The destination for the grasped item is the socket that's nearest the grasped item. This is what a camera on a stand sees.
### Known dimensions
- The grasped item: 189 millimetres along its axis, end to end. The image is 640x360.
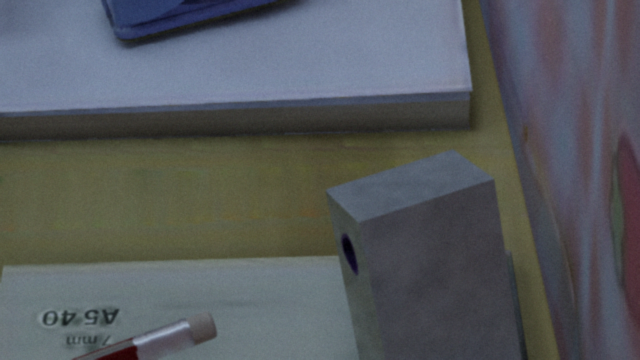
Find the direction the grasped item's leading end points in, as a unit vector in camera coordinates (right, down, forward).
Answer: [0.92, -0.32, 0.23]
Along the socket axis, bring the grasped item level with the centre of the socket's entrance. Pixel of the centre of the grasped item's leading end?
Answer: (350, 277)
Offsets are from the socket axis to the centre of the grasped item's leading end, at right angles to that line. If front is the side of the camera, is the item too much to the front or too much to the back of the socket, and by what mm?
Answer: Too much to the back, 7 mm.
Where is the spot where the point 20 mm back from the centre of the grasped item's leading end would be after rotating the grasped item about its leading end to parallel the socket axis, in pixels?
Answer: (130, 350)
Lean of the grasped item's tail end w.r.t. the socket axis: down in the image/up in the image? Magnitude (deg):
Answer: down, 2 degrees
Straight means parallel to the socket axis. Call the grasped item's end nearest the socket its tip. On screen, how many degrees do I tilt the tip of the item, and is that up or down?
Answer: 2°, down
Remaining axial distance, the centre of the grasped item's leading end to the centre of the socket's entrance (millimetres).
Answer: 35 mm
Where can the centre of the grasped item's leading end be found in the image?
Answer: (213, 322)
